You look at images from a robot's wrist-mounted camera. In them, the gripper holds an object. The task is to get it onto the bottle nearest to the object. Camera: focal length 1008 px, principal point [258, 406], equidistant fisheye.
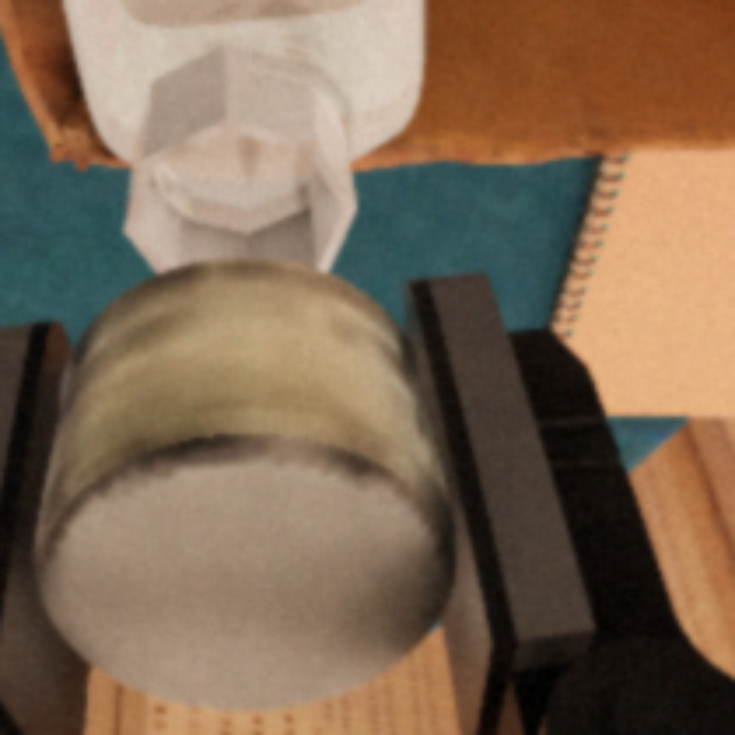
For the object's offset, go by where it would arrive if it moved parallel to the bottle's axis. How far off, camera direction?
2.4 mm too close to the camera.

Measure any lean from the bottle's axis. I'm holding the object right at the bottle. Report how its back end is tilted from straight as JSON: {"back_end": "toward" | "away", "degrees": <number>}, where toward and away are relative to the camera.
{"back_end": "toward", "degrees": 9.5}

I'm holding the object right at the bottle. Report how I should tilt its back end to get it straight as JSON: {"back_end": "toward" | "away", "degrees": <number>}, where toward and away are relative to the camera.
{"back_end": "away", "degrees": 9.5}
